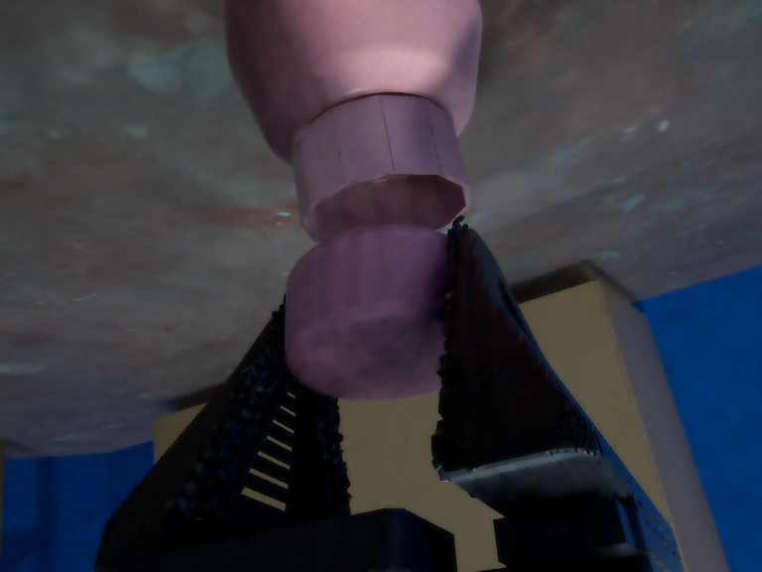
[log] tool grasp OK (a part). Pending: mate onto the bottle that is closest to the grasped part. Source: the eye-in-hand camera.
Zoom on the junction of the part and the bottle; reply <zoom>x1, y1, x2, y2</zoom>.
<zoom>220, 100, 520, 400</zoom>
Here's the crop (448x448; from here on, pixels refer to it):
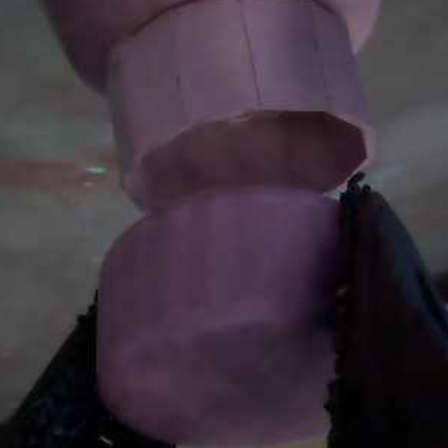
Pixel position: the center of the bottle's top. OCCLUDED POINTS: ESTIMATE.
(249, 172)
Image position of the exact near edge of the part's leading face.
(229, 181)
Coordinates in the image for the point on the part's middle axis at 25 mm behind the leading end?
(255, 392)
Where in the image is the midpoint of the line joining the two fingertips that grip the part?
(243, 260)
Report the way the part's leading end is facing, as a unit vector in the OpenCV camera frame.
[-0.07, -0.84, 0.54]
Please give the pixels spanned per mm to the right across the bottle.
5.4
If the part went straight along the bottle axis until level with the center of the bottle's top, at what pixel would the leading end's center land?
(229, 187)
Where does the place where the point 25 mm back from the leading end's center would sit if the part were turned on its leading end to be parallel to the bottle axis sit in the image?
(268, 401)
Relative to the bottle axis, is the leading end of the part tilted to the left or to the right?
right
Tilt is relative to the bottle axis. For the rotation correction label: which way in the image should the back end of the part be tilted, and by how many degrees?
Right, 4°
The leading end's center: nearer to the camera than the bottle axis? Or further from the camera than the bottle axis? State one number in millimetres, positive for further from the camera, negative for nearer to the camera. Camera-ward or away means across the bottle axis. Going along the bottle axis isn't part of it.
5.1
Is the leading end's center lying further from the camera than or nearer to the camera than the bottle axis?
further
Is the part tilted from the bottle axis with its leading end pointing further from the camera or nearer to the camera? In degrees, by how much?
further, 14 degrees
